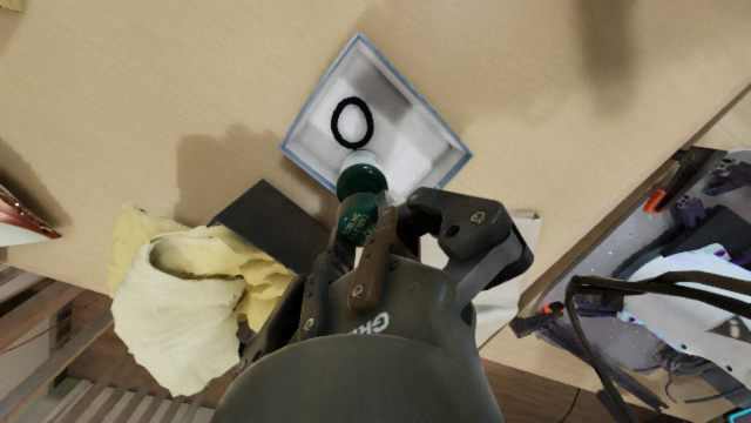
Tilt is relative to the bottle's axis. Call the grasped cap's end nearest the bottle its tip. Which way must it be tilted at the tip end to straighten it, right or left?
right
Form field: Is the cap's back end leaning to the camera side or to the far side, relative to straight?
The back end leans 11° to the far side.
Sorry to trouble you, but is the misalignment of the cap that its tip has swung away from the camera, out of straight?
No
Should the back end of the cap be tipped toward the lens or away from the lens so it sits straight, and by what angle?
Toward the lens, 11°
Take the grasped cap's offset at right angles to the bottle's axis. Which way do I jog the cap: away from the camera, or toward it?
toward
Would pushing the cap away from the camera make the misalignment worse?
Yes
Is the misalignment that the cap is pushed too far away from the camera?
Yes
